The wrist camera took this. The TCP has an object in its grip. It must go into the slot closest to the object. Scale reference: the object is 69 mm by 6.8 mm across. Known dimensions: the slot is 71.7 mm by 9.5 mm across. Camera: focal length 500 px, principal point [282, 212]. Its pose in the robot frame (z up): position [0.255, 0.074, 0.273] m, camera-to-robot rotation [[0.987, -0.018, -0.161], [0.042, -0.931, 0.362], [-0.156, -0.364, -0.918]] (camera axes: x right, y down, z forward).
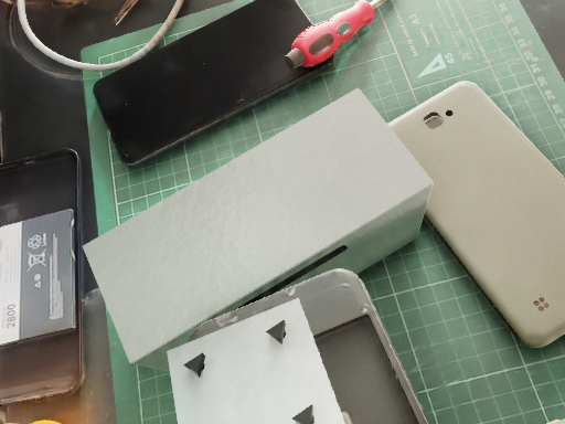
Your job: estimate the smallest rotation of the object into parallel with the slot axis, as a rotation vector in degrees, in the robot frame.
[5, 3, 8]

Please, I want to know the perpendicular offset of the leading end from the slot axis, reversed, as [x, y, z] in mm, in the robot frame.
[3.5, 2.2, -34.3]

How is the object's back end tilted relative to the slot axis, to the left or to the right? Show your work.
Leading end at [267, 296]
10 mm back along its center line: [275, 320]
If it were straight, that would be at [280, 319]
The difference has a component of 4.2 px to the left
At about 2.79 px/mm, that's 4.2 / 2.79 = 1.5 mm
Its back end leans asin(1.5 / 10) = 9° that way, so its leading end points to the right
So: Left

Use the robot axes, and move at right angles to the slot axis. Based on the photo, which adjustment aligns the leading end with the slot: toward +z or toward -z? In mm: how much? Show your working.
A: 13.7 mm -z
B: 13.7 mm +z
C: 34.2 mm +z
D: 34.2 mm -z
Move to the right ≈ 5.6 mm, along [0.85, 0.53, -0.04]
Move away from the viewer ≈ 34.0 mm, along [-0.04, -0.02, -1.00]
z: 5.6 × -0.04 + 34.0 × -1.0 = -34.2 mm
So: D

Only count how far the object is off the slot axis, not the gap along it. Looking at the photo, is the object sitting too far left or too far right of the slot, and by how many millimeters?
Too far left, 5.6 mm

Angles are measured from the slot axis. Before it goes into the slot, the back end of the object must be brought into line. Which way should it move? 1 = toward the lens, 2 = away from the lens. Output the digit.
2

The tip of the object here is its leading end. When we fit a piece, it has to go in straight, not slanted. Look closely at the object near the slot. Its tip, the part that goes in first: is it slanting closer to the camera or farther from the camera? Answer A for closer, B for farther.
B

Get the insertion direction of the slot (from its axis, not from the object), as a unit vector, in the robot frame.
[-0.53, 0.85, 0.00]

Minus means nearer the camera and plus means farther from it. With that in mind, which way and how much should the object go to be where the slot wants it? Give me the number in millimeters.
+34.0 mm

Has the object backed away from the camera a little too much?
No
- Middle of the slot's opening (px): [278, 287]
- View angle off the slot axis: 74°
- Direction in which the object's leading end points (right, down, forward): [-0.34, -0.81, 0.49]
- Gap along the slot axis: 10.6 mm
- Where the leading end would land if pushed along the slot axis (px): [253, 272]
